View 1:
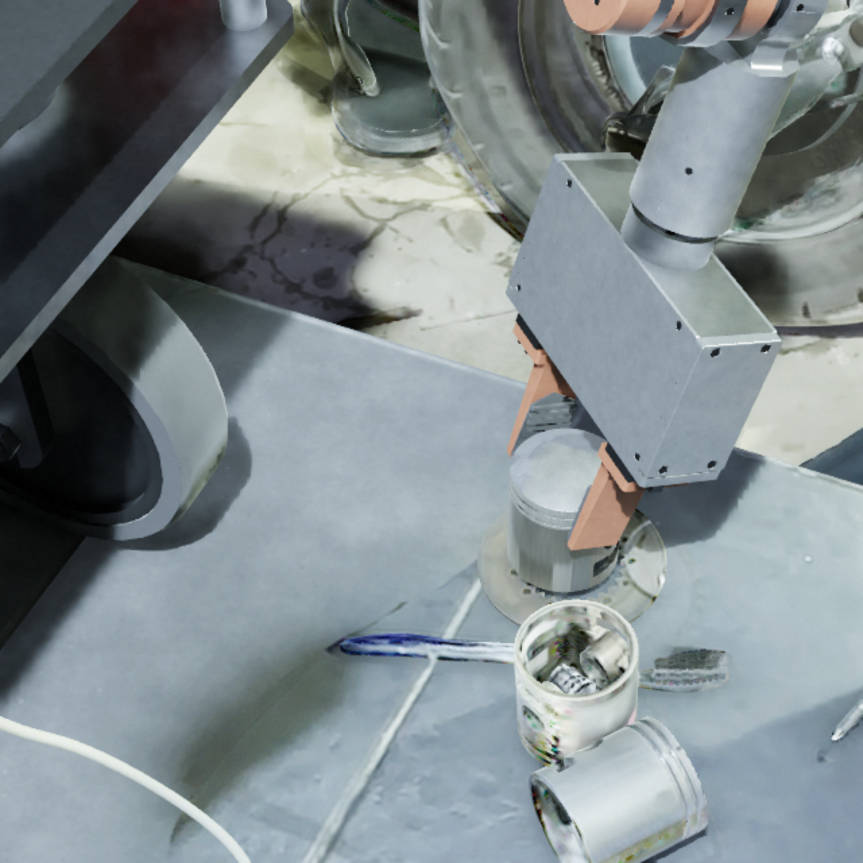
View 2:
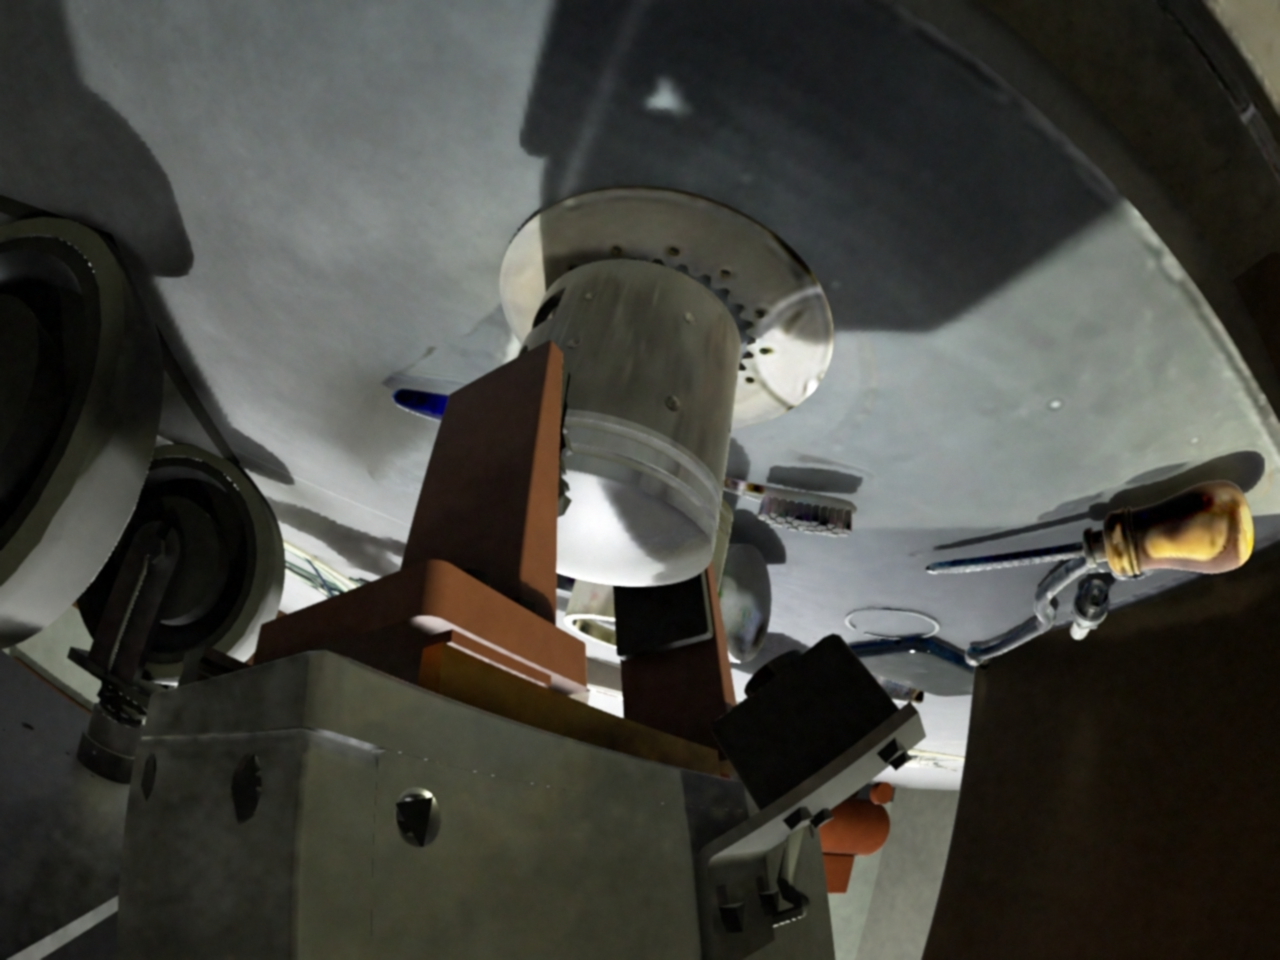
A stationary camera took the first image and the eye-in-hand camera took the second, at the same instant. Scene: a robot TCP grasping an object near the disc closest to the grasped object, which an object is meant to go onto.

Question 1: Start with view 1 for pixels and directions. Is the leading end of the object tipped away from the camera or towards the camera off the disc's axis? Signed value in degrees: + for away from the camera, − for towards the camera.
-2.3
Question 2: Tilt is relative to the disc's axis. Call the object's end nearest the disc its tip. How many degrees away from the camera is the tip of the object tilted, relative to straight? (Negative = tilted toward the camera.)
-2.3°
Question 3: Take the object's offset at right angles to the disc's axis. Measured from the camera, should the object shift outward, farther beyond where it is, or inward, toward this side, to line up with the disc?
Inward
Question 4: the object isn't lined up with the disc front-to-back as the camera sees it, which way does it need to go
forward, toward the camera
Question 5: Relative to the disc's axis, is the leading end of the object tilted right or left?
Left
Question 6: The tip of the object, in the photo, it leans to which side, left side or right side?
left
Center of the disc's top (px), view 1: (571, 560)
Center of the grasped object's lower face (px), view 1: (562, 549)
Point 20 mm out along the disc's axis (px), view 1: (571, 536)
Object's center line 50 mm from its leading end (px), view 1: (566, 483)
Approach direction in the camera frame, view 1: [0.06, 0.67, 0.74]
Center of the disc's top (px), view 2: (659, 332)
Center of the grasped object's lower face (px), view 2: (637, 340)
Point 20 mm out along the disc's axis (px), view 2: (642, 386)
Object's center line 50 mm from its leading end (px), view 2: (595, 497)
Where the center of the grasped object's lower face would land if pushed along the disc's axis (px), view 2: (642, 324)
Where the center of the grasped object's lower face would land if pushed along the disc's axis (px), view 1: (562, 557)
